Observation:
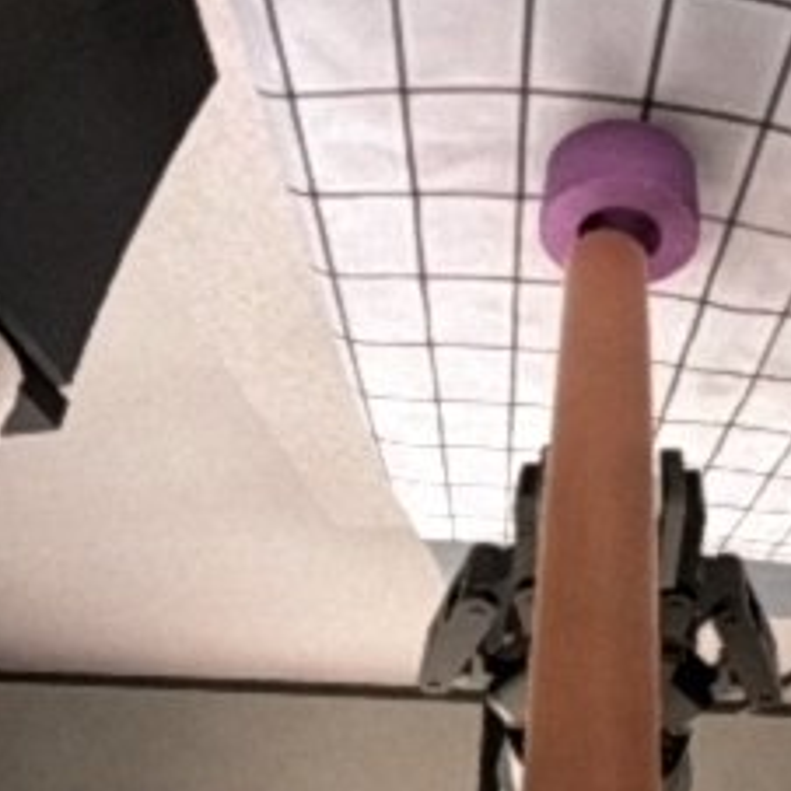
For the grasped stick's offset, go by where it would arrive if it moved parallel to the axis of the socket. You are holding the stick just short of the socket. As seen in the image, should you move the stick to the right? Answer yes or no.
Yes
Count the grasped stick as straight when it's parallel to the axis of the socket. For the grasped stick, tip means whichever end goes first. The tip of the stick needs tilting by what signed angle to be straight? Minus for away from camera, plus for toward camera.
+13°
